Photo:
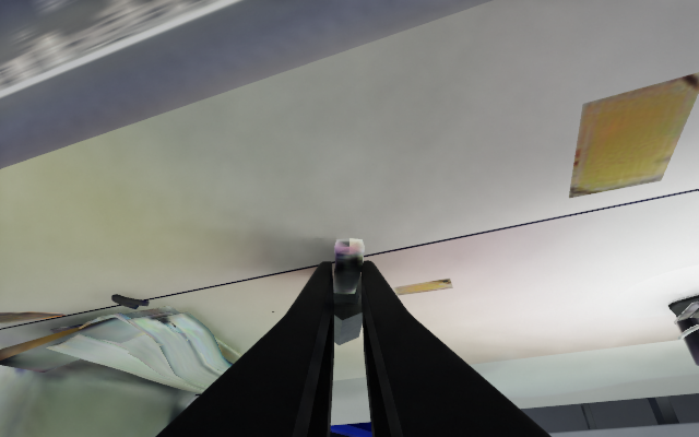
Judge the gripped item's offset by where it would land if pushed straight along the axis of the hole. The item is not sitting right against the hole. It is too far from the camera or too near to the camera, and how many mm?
Too far from the camera, by 2.4 mm.
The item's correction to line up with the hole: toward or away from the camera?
Toward
